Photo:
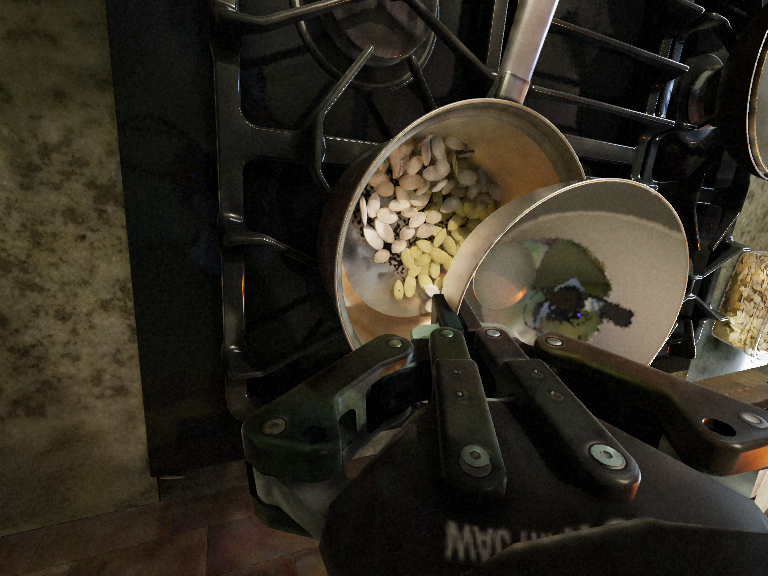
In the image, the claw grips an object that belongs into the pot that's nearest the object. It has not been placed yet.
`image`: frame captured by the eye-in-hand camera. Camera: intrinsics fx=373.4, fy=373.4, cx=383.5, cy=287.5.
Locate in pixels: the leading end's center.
(503, 276)
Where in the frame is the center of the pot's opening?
(481, 266)
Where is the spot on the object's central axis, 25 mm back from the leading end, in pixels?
(530, 292)
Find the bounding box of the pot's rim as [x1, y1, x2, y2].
[337, 103, 590, 399]
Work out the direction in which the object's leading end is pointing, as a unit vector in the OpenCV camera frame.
[-0.27, -0.36, 0.89]
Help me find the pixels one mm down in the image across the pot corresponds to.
1.7
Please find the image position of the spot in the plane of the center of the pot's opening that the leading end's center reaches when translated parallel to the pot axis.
(493, 273)
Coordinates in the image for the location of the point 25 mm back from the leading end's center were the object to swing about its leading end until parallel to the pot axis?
(535, 288)
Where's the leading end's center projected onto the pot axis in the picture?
(491, 270)
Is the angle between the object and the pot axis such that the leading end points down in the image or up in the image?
up
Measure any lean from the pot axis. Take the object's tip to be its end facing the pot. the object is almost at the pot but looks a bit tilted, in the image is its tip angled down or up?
its tip is angled up.
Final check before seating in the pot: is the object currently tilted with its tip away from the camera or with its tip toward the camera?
It is tilted with its tip 5° away from the camera.
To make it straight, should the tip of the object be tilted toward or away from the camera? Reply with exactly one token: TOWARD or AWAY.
TOWARD
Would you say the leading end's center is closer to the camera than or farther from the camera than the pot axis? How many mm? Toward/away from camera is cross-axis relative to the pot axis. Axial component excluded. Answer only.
10.6 mm farther
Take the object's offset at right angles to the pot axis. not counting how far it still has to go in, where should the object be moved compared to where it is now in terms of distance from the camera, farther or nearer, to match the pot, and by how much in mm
nearer, 10.6 mm
